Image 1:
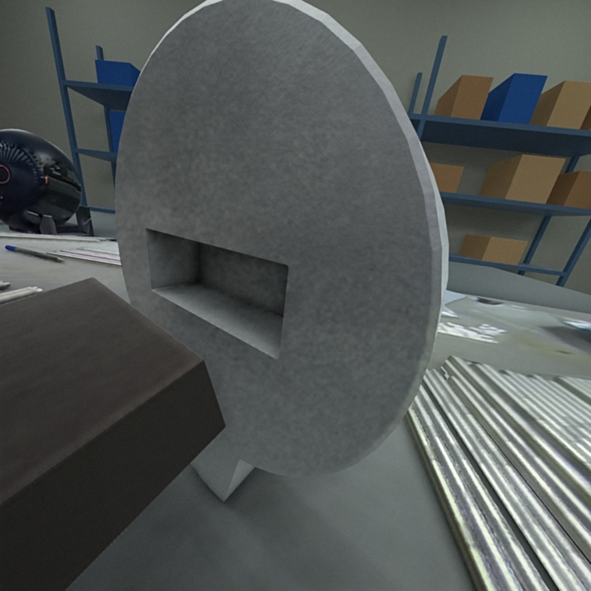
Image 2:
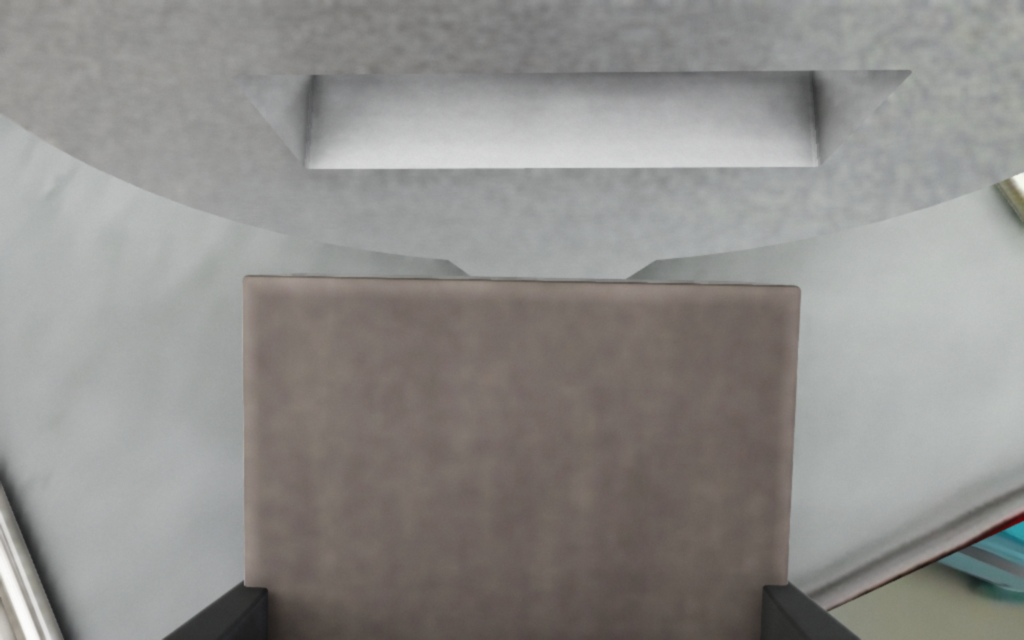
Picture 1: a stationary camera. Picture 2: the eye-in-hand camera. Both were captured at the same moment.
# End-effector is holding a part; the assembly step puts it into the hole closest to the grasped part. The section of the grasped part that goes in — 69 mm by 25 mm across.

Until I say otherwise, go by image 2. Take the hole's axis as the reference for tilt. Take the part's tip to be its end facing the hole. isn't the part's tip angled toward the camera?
yes

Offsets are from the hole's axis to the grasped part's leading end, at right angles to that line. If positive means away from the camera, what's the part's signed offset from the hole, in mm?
+17.7 mm

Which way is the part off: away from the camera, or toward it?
away

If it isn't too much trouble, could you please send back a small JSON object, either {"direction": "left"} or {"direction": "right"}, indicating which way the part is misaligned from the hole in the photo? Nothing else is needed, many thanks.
{"direction": "left"}
